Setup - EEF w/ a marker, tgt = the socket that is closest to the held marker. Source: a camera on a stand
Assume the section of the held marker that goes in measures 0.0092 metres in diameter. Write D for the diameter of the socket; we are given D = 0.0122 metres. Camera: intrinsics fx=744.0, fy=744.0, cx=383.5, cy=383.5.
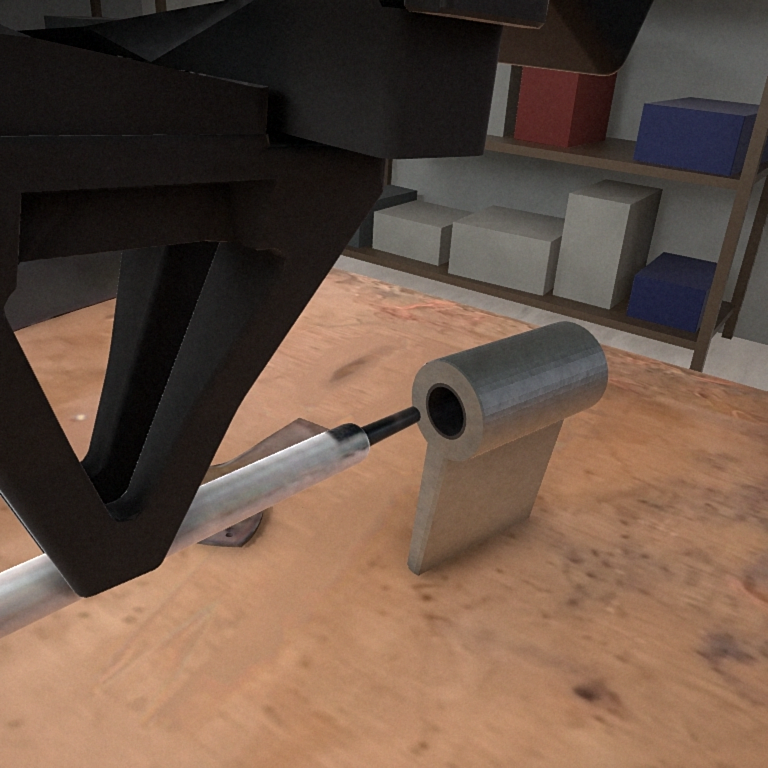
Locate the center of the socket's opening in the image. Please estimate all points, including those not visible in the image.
[445, 411]
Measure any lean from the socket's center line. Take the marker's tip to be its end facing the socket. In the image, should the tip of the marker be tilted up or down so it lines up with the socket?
down
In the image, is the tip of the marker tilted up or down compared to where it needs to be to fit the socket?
up
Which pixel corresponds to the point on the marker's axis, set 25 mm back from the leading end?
[335, 451]
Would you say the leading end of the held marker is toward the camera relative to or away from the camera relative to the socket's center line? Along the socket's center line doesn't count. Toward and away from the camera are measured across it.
Away
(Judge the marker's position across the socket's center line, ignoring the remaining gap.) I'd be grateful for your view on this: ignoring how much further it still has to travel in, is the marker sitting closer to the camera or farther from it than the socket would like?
farther
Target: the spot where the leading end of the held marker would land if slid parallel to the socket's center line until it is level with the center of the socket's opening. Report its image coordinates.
[437, 405]
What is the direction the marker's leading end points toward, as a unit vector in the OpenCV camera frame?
[0.72, -0.30, 0.63]
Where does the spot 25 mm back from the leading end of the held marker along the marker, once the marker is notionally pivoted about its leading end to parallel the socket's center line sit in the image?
[328, 444]
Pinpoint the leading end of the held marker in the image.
[416, 413]
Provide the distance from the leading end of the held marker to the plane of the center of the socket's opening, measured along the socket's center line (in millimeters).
6.8
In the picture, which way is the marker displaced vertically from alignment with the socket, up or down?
Up
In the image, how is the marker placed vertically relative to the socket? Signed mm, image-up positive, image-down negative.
+1.9 mm
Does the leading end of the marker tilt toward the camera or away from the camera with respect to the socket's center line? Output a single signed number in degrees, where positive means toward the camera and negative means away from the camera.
-3
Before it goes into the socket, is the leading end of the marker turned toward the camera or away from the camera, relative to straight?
away
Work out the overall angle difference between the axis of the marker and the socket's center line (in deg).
5
